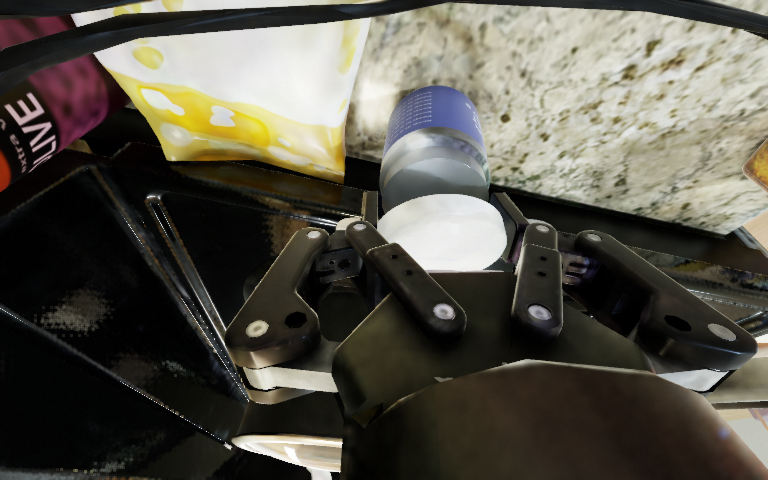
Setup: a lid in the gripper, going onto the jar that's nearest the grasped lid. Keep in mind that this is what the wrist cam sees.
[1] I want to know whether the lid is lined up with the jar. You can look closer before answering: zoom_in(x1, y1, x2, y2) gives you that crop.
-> zoom_in(300, 110, 500, 310)
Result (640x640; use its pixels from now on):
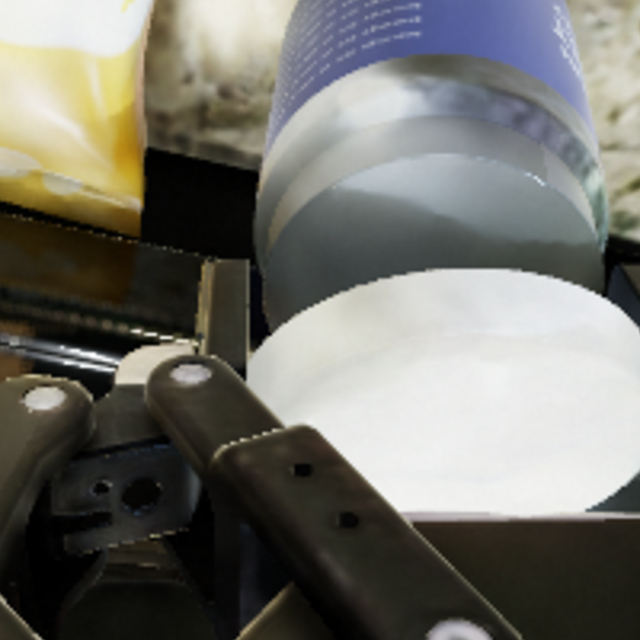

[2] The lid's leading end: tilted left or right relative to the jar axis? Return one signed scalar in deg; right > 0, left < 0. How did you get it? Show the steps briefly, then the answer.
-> Leading end at [437, 403]
10 mm back along its center line: [444, 456]
If it were straight, that would be at [439, 450]
The difference has a component of 4.3 px right
At about 6.49 px/mm, that's 4.3 / 6.49 = 0.7 mm
Its tail end leans asin(0.7 / 10) = 4° that way, so its leading end points left
Answer: -4

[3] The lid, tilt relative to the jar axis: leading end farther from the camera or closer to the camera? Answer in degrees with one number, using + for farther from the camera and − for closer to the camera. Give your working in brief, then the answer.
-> If it were straight, the lid would be seen about 48° from end-on
It's seen about 57° from end-on
Its tail end leans 57 - 48 = 9° farther from the camera, so its leading end points closer to the camera
Answer: -9

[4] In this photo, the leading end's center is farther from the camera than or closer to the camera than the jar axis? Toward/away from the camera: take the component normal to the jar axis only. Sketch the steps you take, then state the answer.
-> Leading end at [437, 403], jar at [429, 303]
Gap along the axis ≈ 19.4 mm
Pushed straight on, it lands at [433, 321]
Its miss has a component of 19.0 px farther from the camera
Scale that way ≈ 4.24 px/mm
Offset = 19.0 / 4.24 = 4.5 mm
Answer: farther

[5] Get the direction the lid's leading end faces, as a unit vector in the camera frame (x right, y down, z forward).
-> [-0.01, -0.84, 0.54]
